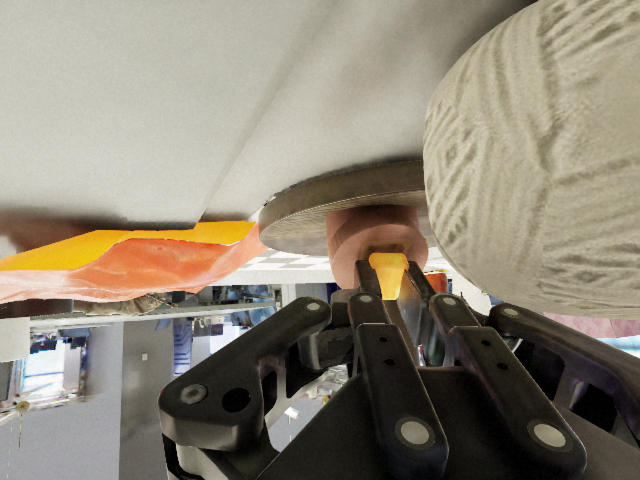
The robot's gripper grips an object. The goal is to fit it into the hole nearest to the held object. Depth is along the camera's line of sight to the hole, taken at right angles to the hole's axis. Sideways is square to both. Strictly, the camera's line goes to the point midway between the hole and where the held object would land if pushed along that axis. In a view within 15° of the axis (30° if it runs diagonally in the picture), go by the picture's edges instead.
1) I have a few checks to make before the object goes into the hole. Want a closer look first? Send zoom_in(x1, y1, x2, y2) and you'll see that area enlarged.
zoom_in(340, 190, 440, 290)
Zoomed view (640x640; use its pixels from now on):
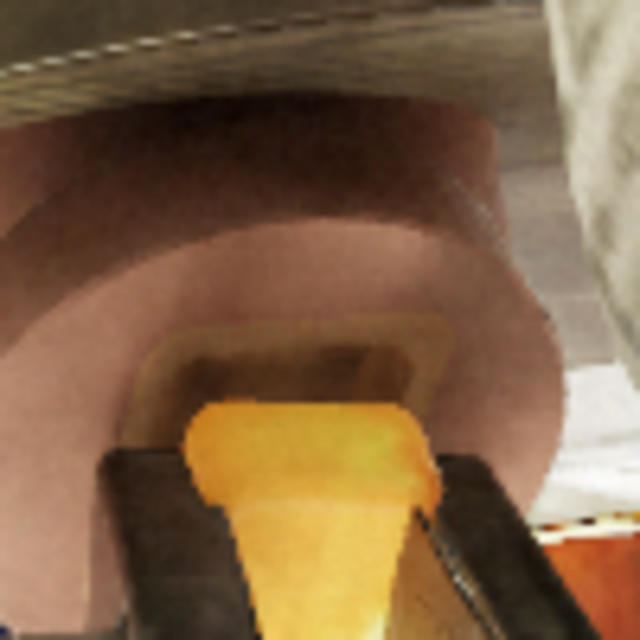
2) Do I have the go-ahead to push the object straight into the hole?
Not yet. Swing the object's tail end 6 deg right and 8 deg away from the camera, pivoting on its leading end. Then guide it straight in.
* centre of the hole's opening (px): x=260, y=471
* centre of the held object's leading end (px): x=275, y=503
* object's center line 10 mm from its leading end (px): x=293, y=592
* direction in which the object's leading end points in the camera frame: [0.02, -0.56, 0.83]
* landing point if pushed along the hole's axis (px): x=262, y=470
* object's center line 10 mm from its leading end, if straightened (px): x=313, y=600
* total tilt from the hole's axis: 10 deg
